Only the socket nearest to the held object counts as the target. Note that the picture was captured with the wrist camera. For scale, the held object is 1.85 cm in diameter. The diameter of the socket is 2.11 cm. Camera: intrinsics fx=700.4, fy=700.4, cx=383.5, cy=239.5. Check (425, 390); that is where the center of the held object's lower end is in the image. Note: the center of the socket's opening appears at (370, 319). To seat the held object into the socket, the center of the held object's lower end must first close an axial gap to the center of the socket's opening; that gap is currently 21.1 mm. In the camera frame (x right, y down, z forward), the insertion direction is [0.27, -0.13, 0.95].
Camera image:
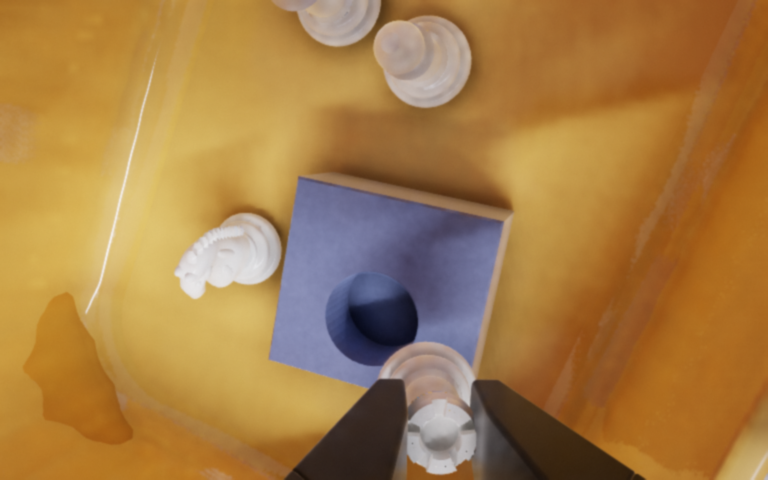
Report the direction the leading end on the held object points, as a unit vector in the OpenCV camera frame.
[-0.02, -0.03, 1.00]
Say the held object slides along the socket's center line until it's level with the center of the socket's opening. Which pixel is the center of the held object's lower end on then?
(446, 357)
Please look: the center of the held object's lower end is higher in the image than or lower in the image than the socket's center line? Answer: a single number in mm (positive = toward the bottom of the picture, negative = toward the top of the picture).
+7.2
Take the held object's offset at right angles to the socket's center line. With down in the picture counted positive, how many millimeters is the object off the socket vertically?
7.2 mm
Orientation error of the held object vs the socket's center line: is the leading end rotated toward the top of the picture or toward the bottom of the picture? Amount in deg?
Down, 6 degrees
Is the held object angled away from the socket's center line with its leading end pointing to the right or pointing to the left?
Left
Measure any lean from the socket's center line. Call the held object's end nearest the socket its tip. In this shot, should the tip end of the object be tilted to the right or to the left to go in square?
It should be tilted to the right.
